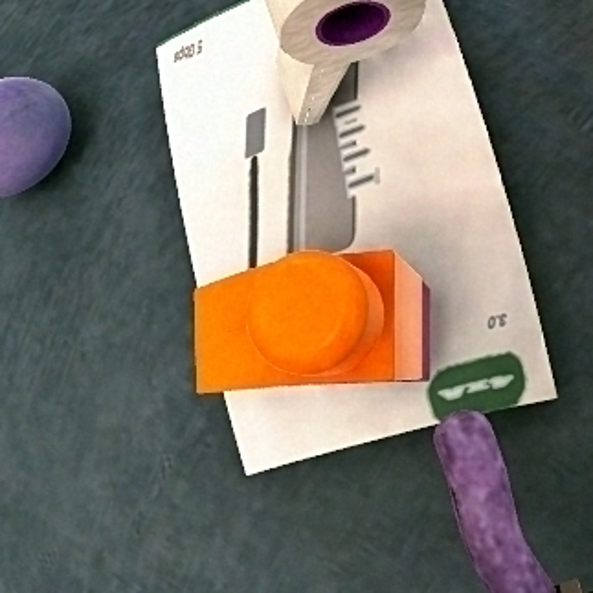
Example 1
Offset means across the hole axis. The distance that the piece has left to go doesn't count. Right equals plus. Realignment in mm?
7.9 mm

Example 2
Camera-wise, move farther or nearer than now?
Nearer

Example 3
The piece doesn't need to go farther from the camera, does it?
No, it doesn't.

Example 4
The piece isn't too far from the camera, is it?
Yes, it is.
